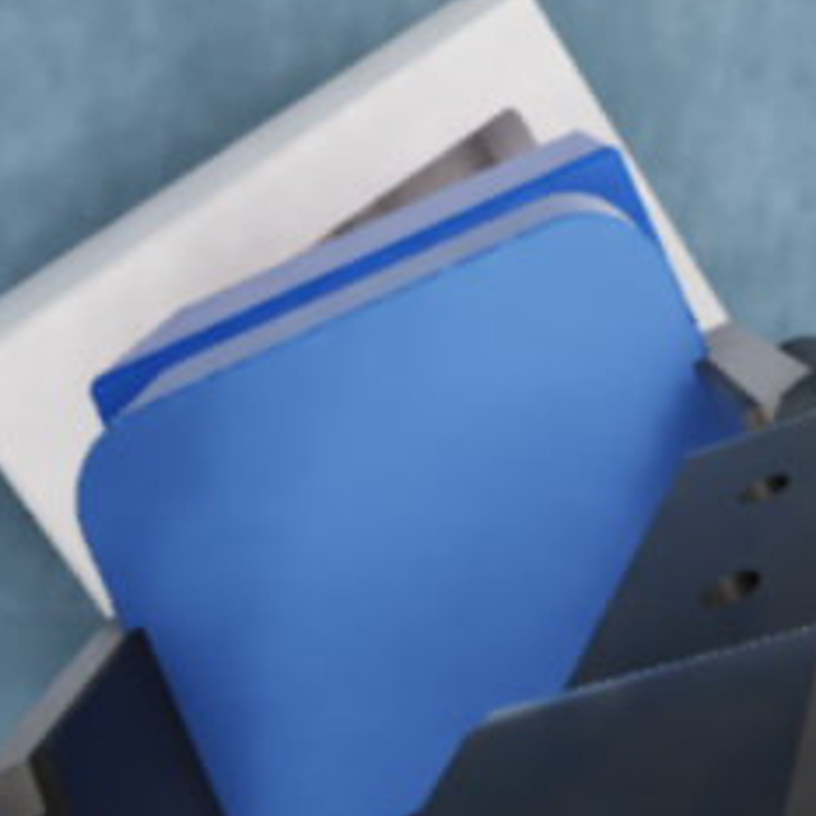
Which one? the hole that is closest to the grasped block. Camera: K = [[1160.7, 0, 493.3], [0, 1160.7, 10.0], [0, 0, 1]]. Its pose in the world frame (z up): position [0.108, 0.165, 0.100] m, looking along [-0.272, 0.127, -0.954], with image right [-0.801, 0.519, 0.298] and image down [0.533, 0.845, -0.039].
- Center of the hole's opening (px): [453, 400]

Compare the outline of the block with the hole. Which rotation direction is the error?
Clockwise

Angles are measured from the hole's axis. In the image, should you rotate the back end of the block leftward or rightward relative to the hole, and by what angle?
Rightward, 15.9°

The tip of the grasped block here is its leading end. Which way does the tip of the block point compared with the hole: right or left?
Right

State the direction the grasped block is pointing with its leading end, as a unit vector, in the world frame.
[-0.22, 0.16, -0.96]

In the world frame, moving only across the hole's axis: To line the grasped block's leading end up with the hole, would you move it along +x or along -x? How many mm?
-x, 1.1 mm
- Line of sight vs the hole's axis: 22.2°
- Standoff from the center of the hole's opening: 14.5 mm
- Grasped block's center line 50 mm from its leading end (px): [472, 580]

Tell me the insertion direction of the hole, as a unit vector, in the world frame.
[0.00, 0.00, -1.00]
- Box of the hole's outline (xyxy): [145, 103, 719, 714]
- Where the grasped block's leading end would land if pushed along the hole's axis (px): [443, 399]
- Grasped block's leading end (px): [470, 427]

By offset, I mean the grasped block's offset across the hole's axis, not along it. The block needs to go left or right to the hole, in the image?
Right

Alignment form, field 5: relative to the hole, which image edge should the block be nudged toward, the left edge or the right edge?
Right edge
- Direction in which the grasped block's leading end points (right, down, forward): [-0.02, 0.06, 1.00]
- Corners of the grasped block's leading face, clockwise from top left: [169, 312], [583, 125], [770, 542], [352, 740]

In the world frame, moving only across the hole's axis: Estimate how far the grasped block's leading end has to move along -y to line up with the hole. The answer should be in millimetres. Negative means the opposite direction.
-1.2
